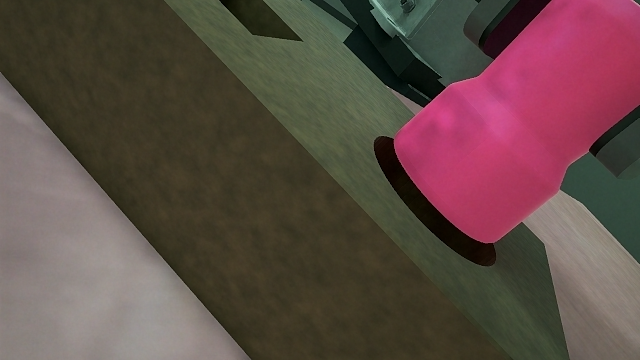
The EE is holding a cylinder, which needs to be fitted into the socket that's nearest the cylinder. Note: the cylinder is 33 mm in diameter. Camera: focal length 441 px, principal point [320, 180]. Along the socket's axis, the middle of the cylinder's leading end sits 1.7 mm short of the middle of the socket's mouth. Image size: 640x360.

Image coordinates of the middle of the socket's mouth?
[435, 196]
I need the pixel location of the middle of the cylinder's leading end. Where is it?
[440, 189]
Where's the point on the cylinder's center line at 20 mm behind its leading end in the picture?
[510, 129]
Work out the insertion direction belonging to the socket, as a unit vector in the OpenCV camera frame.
[-0.62, 0.65, 0.43]
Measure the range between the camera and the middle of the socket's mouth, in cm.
10.6 cm
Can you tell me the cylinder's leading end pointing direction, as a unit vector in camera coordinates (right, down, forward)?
[-0.65, 0.65, 0.39]
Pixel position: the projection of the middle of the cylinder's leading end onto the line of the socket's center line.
[441, 191]
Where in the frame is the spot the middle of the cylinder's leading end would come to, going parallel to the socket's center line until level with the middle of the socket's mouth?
[434, 194]
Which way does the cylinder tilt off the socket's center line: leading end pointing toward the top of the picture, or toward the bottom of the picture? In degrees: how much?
1° up
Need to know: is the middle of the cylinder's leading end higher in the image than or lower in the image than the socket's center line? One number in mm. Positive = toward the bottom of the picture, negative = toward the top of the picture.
-0.5
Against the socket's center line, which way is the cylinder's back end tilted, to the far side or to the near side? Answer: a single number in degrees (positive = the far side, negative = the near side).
2
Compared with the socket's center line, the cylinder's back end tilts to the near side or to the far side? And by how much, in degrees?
2° to the far side
